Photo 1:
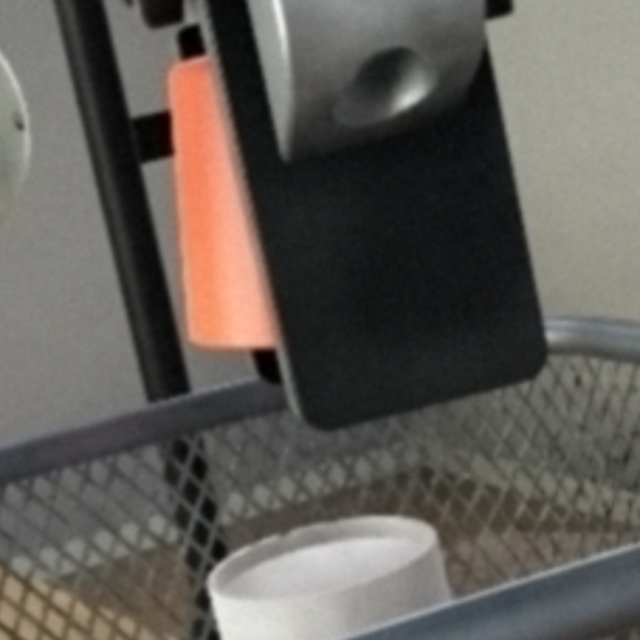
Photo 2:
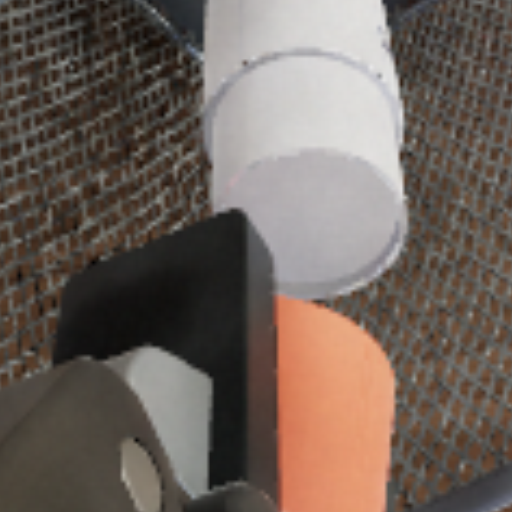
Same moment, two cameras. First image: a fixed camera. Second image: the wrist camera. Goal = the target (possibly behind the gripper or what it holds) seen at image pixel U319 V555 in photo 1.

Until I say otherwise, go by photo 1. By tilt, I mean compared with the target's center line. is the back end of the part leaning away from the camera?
yes

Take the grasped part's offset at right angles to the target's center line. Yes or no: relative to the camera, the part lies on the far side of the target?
Yes

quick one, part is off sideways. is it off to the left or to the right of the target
to the right

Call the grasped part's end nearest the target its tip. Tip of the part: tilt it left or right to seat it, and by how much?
Right by 9°

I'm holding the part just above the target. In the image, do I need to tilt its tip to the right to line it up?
Yes
